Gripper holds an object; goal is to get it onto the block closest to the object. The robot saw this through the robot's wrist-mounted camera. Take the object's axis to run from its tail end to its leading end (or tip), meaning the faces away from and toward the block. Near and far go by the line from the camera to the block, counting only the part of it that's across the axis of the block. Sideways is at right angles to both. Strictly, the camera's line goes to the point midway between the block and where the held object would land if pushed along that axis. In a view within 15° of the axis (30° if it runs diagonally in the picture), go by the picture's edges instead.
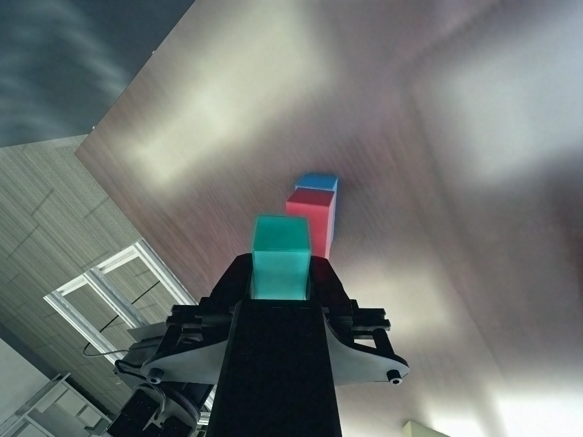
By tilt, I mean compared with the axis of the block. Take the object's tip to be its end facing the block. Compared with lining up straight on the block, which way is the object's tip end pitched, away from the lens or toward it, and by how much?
Toward the lens, 3.3°
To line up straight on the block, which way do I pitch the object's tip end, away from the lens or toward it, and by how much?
Away from the lens, 3.3°
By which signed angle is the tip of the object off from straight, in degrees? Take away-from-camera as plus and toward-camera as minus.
-3.3°
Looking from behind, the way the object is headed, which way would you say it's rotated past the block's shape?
Clockwise.
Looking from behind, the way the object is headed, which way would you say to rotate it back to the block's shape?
Counterclockwise.
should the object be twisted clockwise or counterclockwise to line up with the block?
counterclockwise
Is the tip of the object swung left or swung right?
It's swung left.
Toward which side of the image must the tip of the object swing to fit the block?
Right
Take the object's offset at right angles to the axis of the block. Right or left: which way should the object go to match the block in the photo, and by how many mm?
Right, 11.8 mm
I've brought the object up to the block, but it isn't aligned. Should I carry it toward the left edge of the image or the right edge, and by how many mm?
The right edge, 11.8 mm
